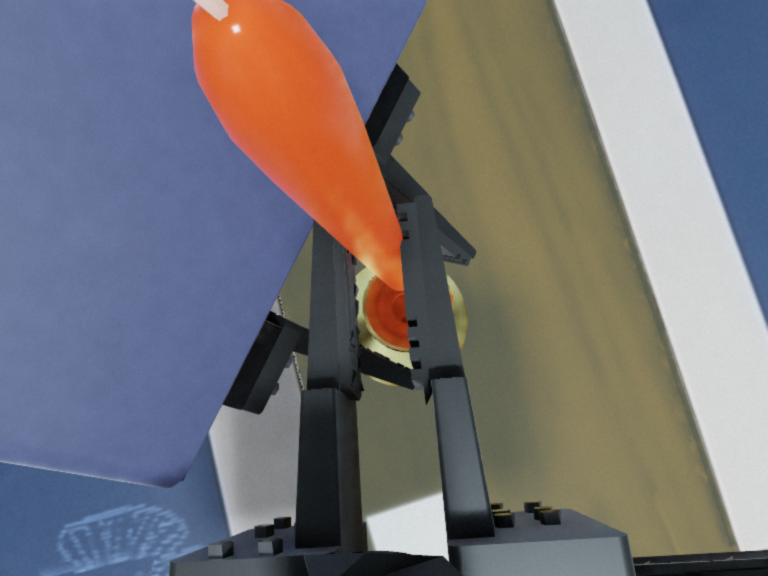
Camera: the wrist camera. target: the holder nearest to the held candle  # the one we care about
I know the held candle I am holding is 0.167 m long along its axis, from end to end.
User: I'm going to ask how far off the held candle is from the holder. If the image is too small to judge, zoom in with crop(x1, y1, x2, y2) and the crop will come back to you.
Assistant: crop(290, 170, 540, 420)
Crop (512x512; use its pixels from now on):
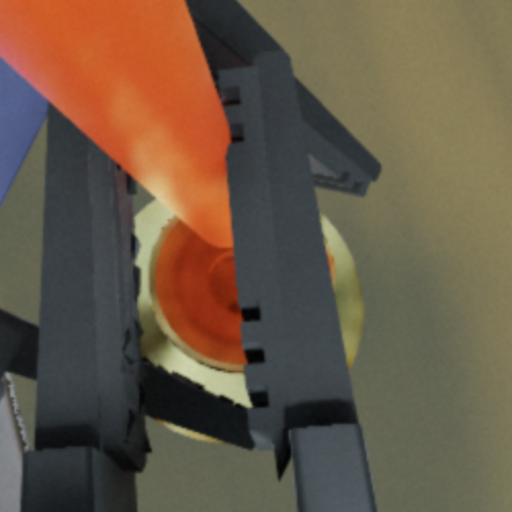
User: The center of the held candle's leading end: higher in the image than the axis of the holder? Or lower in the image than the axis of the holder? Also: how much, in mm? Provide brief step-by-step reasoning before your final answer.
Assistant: Lower end at (225, 216), holder at (241, 277)
Gap along the axis ≈ 4.5 mm
Pushed straight in, it lands at (224, 220)
Its miss has a component of 57.2 px toward the top of the picture
Scale that way ≈ 5.32 px/mm
Offset = 57.2 / 5.32 = 10.8 mm
So: 10.8 mm higher
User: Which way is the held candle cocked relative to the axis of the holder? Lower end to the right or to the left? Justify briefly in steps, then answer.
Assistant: Lower end at (225, 216)
50 mm back along its center line: (203, 183)
If it were straight, that would be at (235, 154)
The difference has a component of 31.9 px to the left
At about 7.41 px/mm, that's 31.9 / 7.41 = 4.3 mm
Its rear end leans asin(4.3 / 50) = 5° that way, so its lower end points to the right
So: Right
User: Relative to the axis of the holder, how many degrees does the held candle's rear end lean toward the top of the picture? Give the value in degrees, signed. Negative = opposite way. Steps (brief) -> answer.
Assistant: Lower end at (225, 216)
50 mm back along its center line: (203, 183)
If it were straight, that would be at (235, 154)
The difference has a component of 29.0 px toward the bottom of the picture
At about 7.26 px/mm, that's 29.0 / 7.26 = 4.0 mm
Its rear end leans asin(4.0 / 50) = 5° that way, so its lower end points toward the top of the picture
So: -5
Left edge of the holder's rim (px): (158, 277)
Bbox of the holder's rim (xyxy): [158, 196, 324, 361]
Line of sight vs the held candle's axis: 6 degrees
